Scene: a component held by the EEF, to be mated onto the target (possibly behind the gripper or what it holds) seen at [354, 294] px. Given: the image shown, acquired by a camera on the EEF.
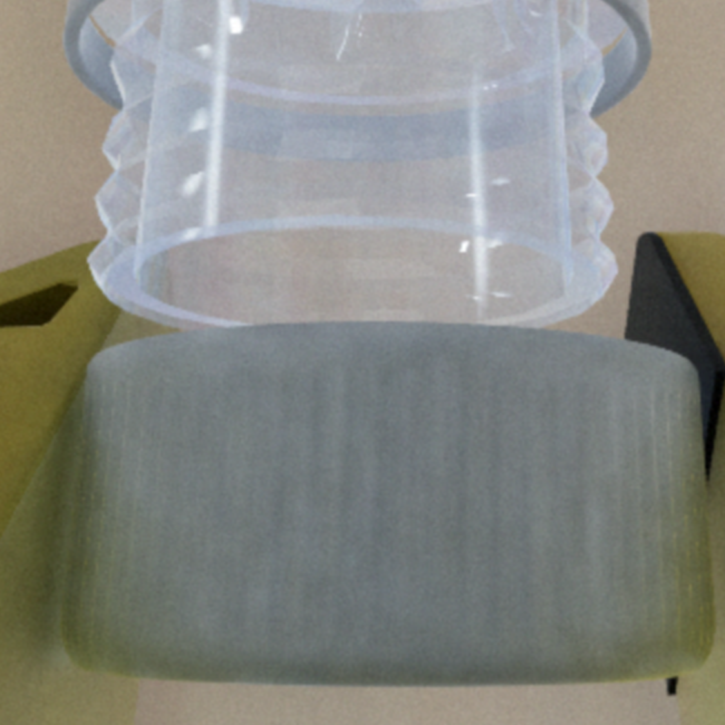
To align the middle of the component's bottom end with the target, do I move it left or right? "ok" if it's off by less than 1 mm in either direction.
left
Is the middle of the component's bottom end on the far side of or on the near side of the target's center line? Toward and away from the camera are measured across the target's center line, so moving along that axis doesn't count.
far side
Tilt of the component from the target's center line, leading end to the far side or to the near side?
near side
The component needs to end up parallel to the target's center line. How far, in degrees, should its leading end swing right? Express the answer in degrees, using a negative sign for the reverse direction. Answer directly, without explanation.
0
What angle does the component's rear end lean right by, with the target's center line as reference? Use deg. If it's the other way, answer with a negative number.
0
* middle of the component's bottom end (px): (394, 374)
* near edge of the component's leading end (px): (399, 320)
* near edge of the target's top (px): (350, 219)
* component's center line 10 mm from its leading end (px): (390, 567)
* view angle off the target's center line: 77°
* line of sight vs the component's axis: 82°
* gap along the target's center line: 2.9 mm
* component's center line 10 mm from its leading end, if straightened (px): (392, 567)
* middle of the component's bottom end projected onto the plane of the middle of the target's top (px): (394, 322)
